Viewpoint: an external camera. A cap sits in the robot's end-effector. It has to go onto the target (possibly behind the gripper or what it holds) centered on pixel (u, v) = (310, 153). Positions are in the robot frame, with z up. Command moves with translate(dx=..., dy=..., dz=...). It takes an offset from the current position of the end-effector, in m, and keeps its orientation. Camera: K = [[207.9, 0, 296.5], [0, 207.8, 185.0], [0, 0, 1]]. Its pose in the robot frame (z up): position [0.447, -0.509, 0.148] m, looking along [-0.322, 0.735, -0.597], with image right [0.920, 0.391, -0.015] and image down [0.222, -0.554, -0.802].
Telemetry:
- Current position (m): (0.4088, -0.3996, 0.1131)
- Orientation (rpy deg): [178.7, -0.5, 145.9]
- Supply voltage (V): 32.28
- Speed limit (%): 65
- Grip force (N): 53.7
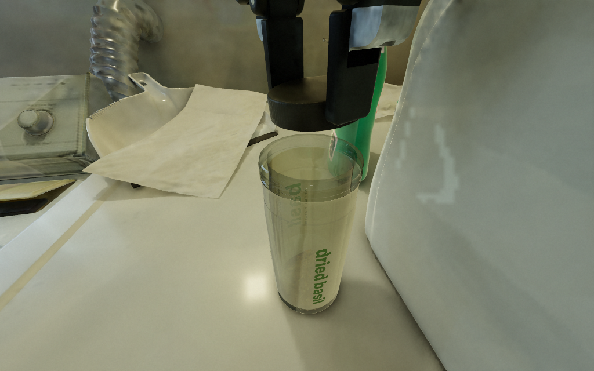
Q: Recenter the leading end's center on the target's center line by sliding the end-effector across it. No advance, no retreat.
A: translate(dx=0.0092, dy=-0.0348, dz=0.0000)
